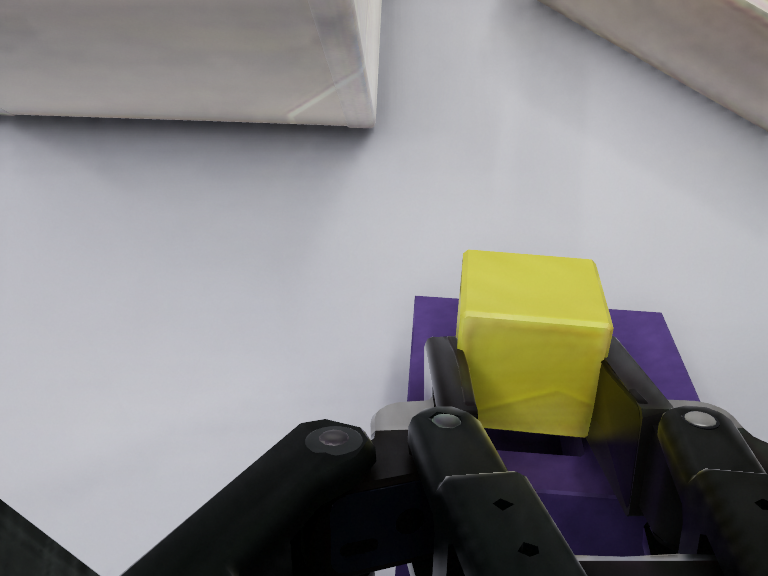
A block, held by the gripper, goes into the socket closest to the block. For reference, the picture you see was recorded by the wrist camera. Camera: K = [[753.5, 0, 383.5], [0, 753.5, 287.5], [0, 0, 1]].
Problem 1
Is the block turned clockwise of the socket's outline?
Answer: Yes.
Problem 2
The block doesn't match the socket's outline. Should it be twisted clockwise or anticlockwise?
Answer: anticlockwise
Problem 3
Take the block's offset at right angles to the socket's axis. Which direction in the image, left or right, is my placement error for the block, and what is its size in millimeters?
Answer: Right, 2 mm
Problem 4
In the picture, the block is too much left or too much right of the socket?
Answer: Too much right
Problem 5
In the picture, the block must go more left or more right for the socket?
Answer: More left
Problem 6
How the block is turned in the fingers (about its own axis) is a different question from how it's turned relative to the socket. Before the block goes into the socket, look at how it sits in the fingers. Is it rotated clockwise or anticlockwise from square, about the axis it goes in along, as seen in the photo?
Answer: It's rotated clockwise from square.
